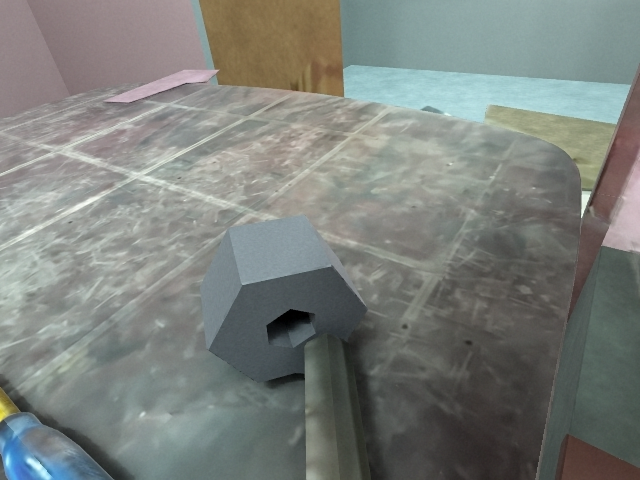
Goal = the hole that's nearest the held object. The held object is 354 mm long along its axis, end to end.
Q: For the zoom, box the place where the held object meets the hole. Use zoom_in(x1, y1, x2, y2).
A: zoom_in(180, 200, 420, 440)
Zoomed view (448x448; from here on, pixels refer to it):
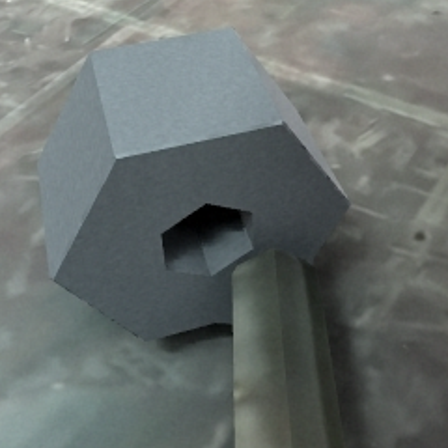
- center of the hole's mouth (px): (208, 241)
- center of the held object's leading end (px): (274, 280)
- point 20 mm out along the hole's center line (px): (234, 314)
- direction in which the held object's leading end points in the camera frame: [-0.05, -0.46, 0.88]
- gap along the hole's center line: 3 mm
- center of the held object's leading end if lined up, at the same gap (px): (212, 252)
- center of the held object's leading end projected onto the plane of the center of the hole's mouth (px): (269, 270)
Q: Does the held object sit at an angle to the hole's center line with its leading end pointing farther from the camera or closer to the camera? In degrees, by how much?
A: farther, 11°
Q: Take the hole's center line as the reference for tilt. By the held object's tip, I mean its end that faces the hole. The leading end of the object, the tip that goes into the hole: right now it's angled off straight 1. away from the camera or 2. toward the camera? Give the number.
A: 1
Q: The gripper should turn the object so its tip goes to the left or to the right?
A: So the tip goes to the left.
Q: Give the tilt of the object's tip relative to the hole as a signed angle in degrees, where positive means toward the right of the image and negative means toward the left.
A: +13°
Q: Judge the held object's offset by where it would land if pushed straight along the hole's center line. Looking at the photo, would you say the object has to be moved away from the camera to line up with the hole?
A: No
